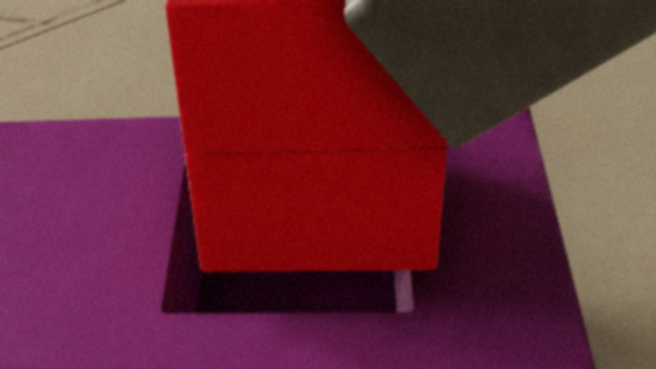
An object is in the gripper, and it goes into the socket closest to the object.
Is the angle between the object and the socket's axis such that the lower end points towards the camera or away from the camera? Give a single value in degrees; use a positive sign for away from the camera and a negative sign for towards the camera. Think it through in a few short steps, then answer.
Lower end at (318, 201)
30 mm back along its center line: (313, 8)
If it were straight, that would be at (313, 19)
The difference has a component of 11.1 px away from the camera
At about 4.2 px/mm, that's 11.1 / 4.2 = 2.6 mm
Its back end leans asin(2.6 / 30) = 5° that way, so its lower end points towards the camera
=> -5
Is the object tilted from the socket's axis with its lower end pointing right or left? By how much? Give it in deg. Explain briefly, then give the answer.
Lower end at (318, 201)
30 mm back along its center line: (313, 8)
If it were straight, that would be at (313, 19)
The difference has a component of 0.5 px right
At about 8.06 px/mm, that's 0.5 / 8.06 = 0.1 mm
Its back end leans asin(0.1 / 30) = 0° that way
=> 0 degrees
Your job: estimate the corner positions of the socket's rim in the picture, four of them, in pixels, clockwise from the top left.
(185, 156), (399, 150), (413, 312), (160, 313)
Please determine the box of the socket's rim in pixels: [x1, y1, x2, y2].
[160, 150, 413, 313]
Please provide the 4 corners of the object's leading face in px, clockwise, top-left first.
(221, 144), (421, 139), (437, 270), (199, 272)
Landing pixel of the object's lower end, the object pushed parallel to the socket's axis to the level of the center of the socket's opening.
(319, 225)
